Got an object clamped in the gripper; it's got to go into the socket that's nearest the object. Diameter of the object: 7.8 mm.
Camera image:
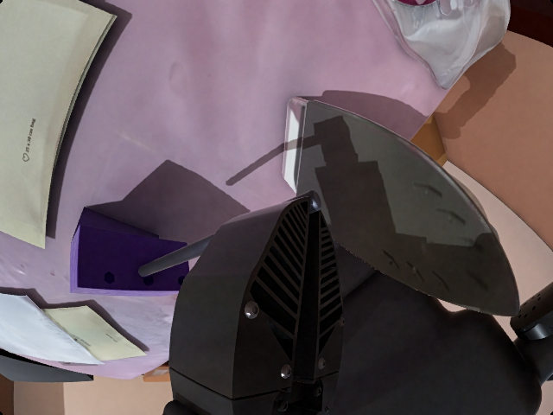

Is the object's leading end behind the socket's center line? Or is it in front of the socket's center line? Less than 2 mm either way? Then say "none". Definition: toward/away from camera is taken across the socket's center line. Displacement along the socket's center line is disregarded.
in front

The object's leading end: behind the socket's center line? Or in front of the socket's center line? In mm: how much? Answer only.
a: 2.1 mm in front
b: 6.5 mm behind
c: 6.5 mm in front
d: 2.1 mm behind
c
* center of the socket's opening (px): [148, 280]
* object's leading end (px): [142, 271]
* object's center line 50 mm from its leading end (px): [176, 257]
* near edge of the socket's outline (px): [143, 282]
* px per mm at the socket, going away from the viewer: 1.1
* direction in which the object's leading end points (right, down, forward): [-0.81, 0.36, 0.47]
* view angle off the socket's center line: 26°
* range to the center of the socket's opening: 19.7 cm
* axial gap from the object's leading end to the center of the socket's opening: 8.9 mm
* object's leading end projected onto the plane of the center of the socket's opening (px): [138, 273]
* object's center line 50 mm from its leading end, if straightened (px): [175, 257]
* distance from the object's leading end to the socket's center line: 10.1 mm
